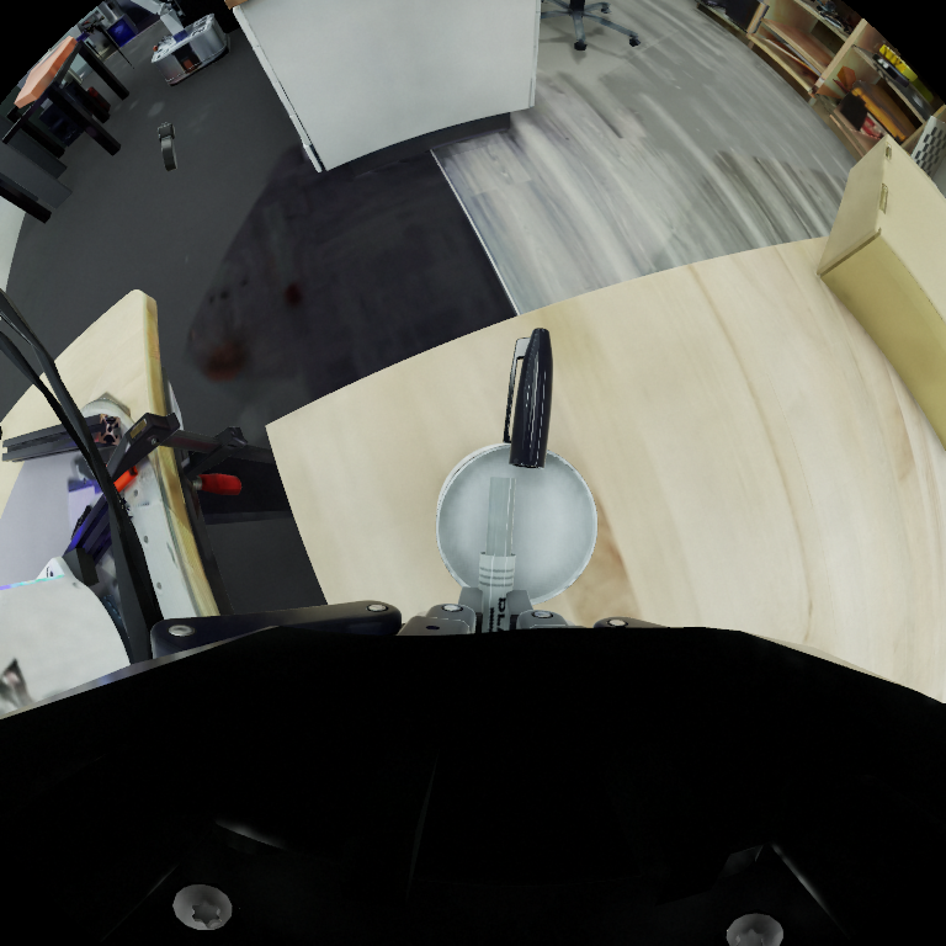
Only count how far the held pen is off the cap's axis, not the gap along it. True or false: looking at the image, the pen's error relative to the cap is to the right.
False

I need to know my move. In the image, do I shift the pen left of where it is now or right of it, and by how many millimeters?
Right of it, 7.7 mm

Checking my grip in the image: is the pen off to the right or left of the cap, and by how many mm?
Left, 7.7 mm

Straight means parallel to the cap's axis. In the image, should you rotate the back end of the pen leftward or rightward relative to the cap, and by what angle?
Leftward, 4°
